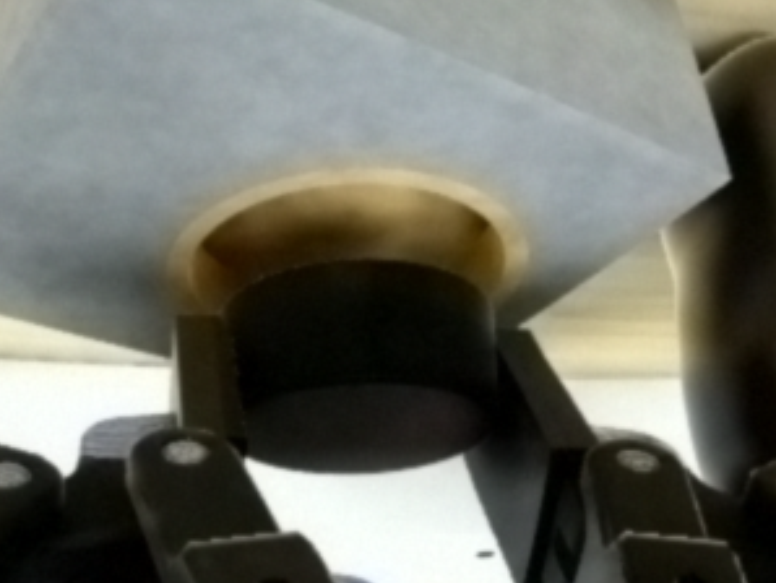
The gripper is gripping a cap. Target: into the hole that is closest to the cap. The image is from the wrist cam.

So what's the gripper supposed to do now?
Tilt the cap's back end 3 degrees toward the viewer, pivoting on its leading end. Shift the cap 6.3 mm toward the viewer. Then push it straight in.
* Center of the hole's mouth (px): [347, 275]
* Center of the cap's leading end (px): [354, 322]
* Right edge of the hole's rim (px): [505, 263]
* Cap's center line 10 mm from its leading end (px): [357, 388]
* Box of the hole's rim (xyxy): [188, 183, 505, 348]
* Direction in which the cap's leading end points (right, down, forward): [0.03, -0.84, 0.54]
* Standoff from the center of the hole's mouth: 4.1 mm
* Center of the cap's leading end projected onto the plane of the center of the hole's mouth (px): [353, 297]
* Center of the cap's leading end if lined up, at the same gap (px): [349, 301]
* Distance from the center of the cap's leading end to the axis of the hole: 6.3 mm
